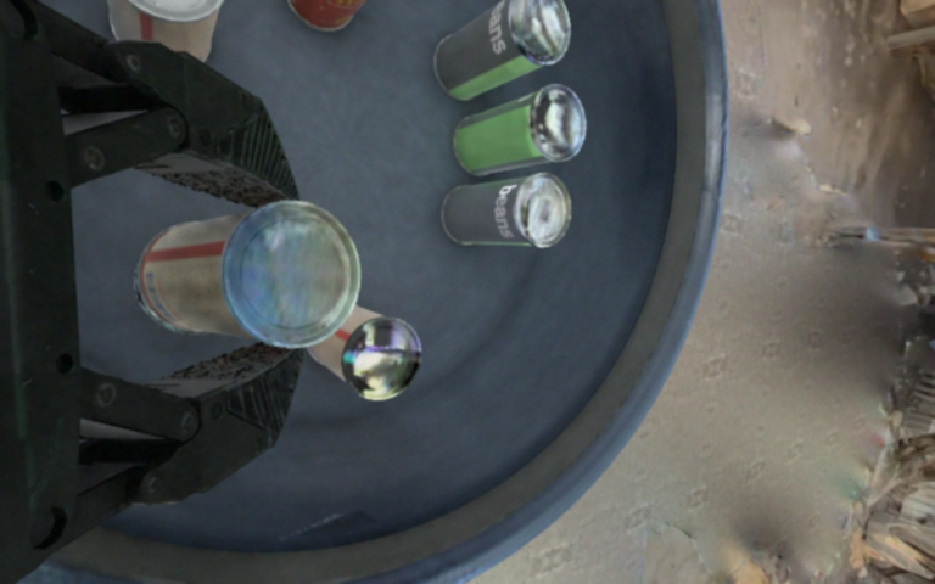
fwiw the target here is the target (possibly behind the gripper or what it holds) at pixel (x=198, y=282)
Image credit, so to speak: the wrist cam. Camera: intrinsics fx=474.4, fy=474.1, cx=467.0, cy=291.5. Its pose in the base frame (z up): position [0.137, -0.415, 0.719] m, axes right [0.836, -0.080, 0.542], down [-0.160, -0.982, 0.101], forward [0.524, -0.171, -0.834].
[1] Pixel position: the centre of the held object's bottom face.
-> (201, 276)
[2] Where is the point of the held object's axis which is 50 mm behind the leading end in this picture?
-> (250, 275)
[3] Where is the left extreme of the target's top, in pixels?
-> (133, 285)
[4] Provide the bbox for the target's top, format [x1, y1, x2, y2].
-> [134, 229, 255, 334]
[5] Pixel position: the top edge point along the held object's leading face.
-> (196, 221)
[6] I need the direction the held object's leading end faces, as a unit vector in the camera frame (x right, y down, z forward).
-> [-0.76, -0.01, 0.65]
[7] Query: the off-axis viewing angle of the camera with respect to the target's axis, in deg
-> 6°
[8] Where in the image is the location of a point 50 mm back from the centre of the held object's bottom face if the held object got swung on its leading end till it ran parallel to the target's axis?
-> (211, 286)
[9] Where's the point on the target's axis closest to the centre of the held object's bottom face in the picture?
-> (200, 284)
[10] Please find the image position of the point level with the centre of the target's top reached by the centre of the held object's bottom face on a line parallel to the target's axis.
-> (199, 275)
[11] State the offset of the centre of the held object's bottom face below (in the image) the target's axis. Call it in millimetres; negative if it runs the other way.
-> -3.3
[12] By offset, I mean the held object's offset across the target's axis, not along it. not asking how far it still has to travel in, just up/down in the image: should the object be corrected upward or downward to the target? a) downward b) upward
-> a
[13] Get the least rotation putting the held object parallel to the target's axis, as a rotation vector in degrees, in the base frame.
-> [2, -17, 0]
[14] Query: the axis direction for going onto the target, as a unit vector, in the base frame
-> [0.00, 0.00, -1.00]
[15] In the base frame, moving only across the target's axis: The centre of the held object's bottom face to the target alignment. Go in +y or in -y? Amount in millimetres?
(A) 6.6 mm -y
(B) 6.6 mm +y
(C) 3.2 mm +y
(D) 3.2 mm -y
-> D
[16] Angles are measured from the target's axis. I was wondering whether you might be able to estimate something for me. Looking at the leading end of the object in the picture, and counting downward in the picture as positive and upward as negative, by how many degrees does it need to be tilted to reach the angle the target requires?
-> -4°
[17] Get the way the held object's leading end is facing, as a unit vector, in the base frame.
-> [-0.29, -0.04, -0.96]
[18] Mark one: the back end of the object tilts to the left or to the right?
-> right
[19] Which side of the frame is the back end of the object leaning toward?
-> Right
